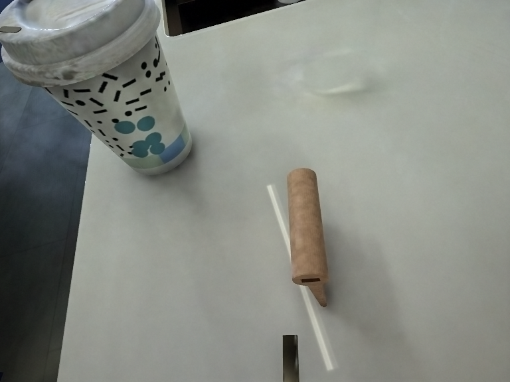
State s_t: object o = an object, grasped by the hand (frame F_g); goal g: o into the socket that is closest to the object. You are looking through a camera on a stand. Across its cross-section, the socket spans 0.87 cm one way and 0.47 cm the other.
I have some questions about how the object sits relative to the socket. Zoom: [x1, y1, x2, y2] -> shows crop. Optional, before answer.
[230, 252, 360, 382]
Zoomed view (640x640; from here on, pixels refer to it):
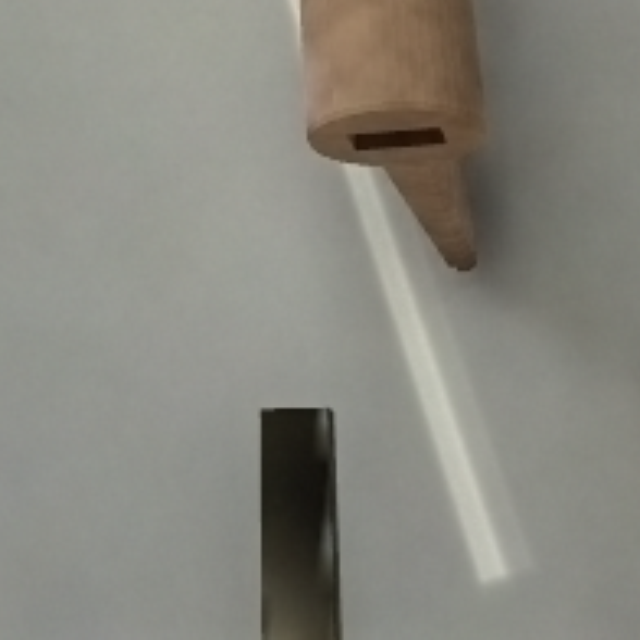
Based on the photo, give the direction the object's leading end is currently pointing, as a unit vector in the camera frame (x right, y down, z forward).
[0.05, -0.80, 0.60]
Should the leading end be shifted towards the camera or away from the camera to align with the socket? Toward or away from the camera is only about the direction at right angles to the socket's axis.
away
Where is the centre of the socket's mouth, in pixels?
[397, 139]
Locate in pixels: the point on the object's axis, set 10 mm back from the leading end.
[299, 547]
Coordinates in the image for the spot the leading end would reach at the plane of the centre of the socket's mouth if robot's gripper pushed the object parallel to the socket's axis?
[285, 133]
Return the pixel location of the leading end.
[297, 410]
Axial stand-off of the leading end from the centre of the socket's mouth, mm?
23.5 mm
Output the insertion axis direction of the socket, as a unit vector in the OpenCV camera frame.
[0.02, -0.82, 0.57]
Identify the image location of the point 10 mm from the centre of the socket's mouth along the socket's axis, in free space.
[406, 249]
